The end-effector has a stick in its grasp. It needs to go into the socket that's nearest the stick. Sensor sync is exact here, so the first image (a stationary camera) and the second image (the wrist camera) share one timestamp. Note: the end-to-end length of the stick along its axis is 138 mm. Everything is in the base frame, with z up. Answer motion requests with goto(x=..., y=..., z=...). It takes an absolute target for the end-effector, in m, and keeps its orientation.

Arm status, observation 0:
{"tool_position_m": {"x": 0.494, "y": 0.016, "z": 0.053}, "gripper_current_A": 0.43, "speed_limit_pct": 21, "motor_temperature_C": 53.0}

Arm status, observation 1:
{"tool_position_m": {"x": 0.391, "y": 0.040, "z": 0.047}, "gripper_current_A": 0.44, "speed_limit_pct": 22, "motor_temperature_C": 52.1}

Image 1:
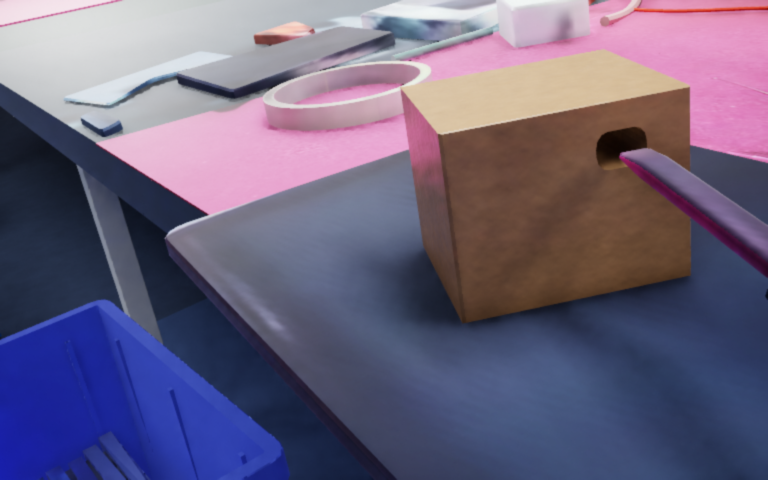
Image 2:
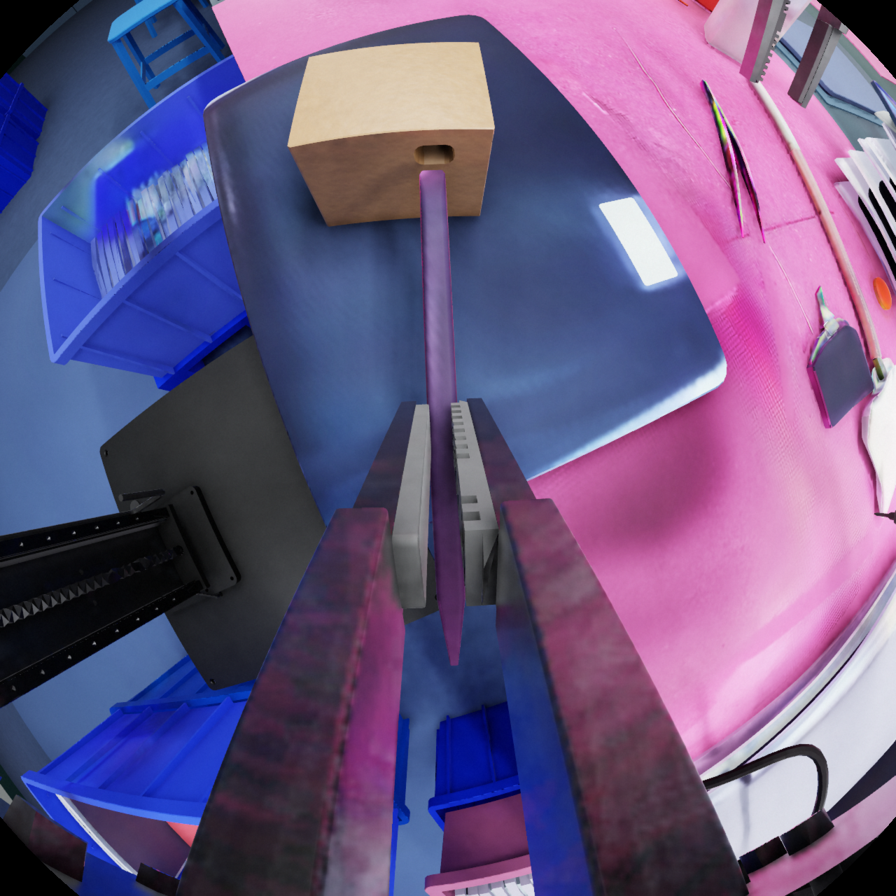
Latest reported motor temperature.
52.1 C
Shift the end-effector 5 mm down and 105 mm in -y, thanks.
goto(x=0.391, y=-0.065, z=0.042)
